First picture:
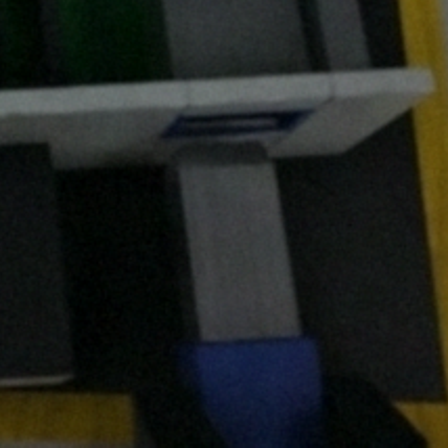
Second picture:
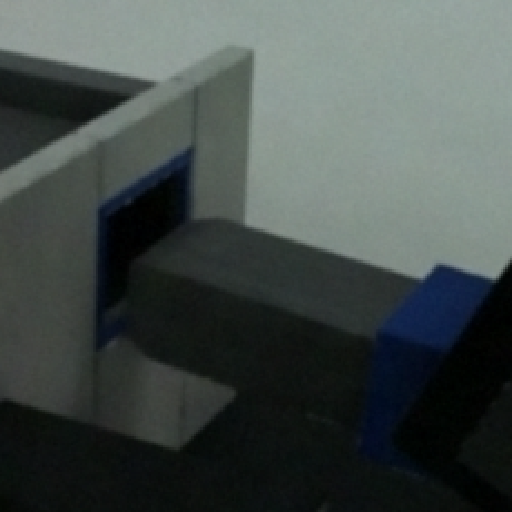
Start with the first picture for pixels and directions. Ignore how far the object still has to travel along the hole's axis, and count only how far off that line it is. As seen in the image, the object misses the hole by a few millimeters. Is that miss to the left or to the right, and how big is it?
To the left, 3.1 mm
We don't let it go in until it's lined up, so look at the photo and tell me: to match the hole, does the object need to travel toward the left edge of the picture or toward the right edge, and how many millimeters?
Toward the right edge, 3.1 mm
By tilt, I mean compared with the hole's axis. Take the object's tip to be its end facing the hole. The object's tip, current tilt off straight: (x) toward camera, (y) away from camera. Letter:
x
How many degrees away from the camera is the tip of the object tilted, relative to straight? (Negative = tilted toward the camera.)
-4°
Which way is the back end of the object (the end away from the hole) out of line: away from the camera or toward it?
Away from the camera
